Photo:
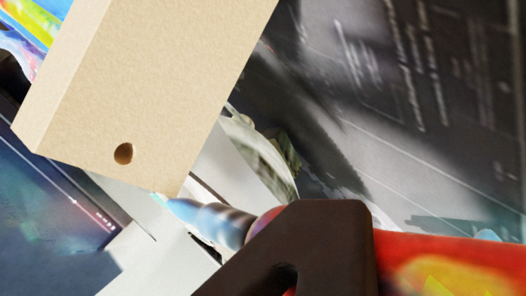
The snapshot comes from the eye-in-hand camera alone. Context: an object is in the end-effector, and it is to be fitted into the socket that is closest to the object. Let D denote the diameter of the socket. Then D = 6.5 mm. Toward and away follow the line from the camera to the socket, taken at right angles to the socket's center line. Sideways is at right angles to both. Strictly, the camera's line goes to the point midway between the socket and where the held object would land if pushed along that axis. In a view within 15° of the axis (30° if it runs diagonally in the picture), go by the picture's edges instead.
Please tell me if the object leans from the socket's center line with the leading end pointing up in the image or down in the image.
Down
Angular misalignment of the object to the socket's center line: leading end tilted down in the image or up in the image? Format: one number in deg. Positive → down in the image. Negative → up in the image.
12
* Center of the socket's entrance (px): [125, 153]
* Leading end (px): [168, 202]
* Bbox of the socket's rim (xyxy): [113, 142, 136, 165]
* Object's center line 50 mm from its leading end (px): [335, 270]
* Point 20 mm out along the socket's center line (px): [161, 184]
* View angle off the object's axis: 39 degrees
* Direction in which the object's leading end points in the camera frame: [-0.70, -0.17, 0.70]
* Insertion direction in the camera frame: [-0.60, -0.36, 0.71]
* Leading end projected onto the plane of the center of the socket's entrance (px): [123, 162]
